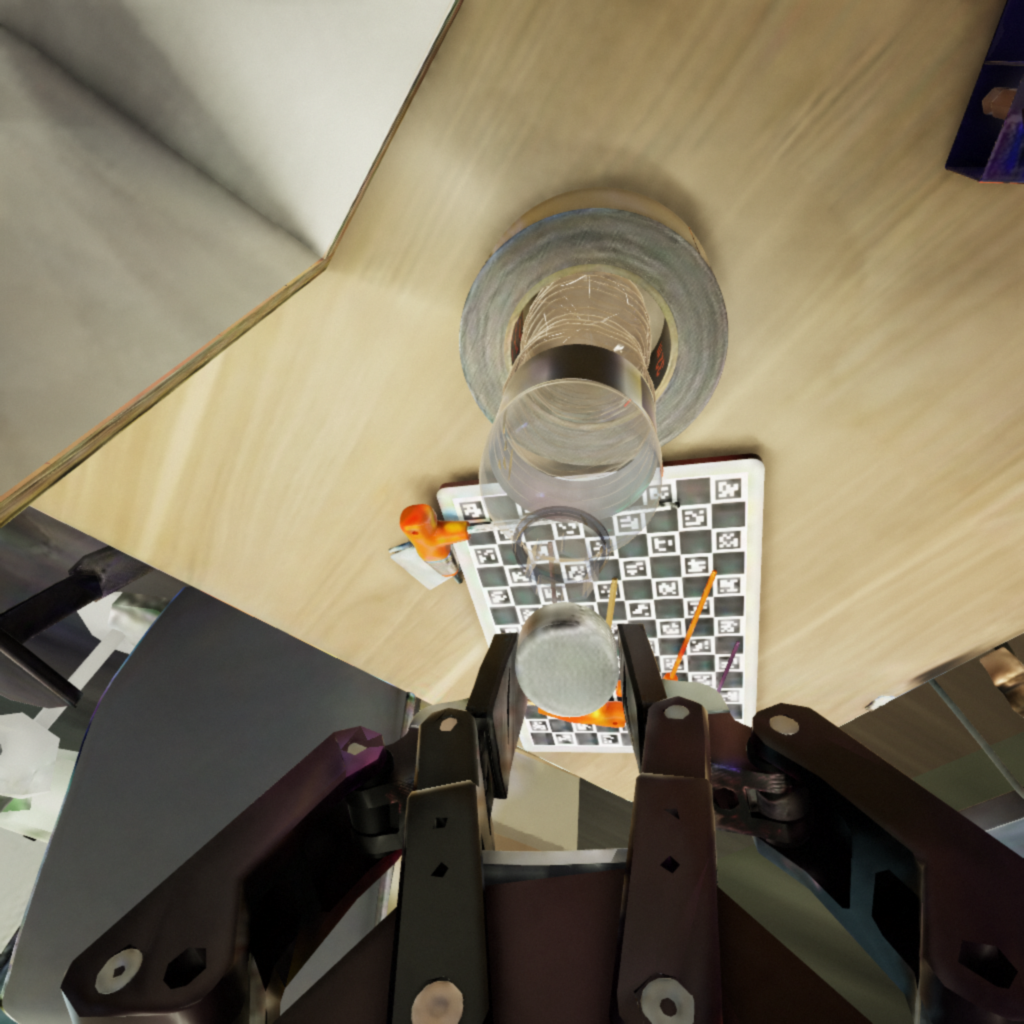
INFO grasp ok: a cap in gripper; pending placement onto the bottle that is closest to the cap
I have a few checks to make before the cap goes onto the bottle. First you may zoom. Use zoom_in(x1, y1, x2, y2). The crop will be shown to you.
zoom_in(470, 510, 690, 730)
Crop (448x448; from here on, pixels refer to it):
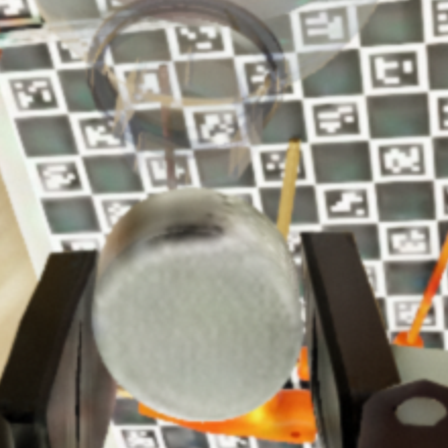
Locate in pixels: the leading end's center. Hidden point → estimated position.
[197, 282]
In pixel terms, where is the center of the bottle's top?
[187, 138]
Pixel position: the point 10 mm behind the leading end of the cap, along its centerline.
[194, 321]
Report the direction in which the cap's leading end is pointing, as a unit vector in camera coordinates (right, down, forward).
[0.12, -0.27, 0.96]
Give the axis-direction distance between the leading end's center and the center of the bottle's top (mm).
24 mm
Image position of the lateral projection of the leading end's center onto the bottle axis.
[174, 268]
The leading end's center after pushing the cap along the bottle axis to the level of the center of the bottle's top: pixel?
[207, 151]
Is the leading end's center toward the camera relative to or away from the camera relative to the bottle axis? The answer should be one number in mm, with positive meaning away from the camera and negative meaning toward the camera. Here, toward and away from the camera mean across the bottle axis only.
2
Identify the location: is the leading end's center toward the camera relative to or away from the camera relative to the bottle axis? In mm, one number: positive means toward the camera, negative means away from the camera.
-2
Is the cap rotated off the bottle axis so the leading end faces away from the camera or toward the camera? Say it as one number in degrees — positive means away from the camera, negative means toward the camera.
21
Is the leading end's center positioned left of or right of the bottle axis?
Right
